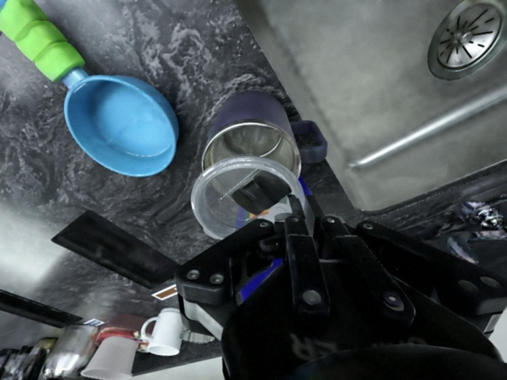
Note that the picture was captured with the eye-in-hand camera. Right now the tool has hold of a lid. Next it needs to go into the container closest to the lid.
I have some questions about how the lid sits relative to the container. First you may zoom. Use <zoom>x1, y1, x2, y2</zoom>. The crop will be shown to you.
<zoom>160, 110, 330, 280</zoom>
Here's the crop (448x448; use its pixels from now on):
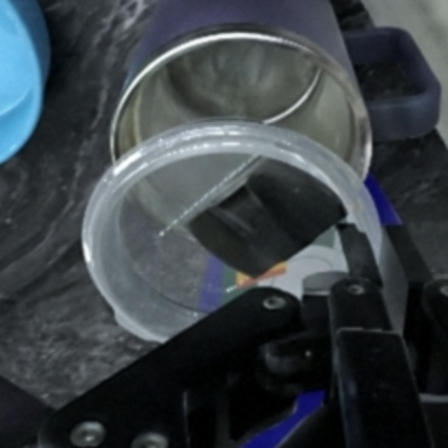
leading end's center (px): (233, 225)
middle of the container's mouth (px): (240, 159)
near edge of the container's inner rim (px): (245, 41)
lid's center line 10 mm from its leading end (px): (232, 246)
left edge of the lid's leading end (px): (111, 221)
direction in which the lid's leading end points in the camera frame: [0.01, -0.60, 0.80]
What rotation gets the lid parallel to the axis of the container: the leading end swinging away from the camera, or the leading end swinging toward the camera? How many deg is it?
toward, 2°
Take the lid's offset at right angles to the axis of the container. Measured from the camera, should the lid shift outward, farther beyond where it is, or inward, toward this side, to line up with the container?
Inward
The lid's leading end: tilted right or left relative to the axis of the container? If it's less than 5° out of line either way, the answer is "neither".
neither
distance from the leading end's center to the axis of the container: 9 mm
